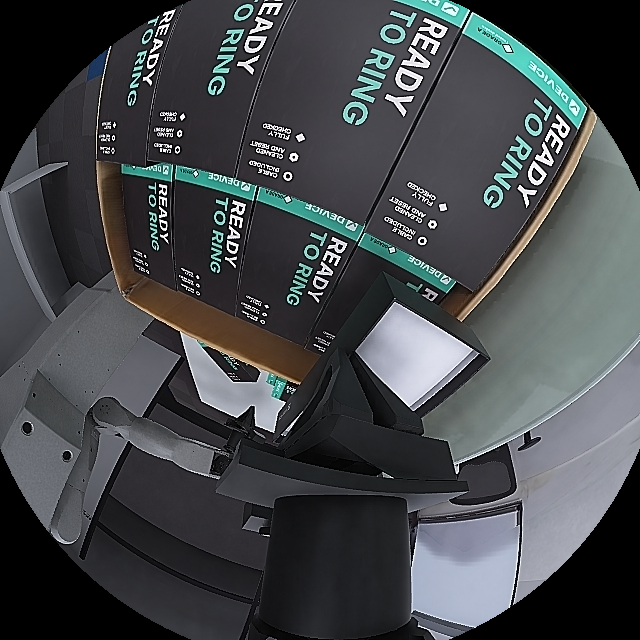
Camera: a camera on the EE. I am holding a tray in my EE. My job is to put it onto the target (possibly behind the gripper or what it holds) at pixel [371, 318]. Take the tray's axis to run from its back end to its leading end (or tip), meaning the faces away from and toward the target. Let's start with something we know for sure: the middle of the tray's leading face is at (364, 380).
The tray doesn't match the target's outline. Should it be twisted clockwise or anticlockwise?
anticlockwise
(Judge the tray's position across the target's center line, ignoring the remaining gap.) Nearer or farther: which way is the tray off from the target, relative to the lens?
Farther
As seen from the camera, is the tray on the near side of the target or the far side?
far
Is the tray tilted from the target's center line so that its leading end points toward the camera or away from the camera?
away
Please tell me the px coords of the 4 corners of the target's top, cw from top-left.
(369, 221), (462, 275), (369, 376), (303, 349)
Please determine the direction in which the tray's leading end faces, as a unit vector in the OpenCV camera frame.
[0.05, -0.56, 0.83]
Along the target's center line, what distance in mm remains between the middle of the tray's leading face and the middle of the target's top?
80.4 mm
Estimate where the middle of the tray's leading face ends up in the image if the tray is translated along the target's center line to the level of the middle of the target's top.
(370, 323)
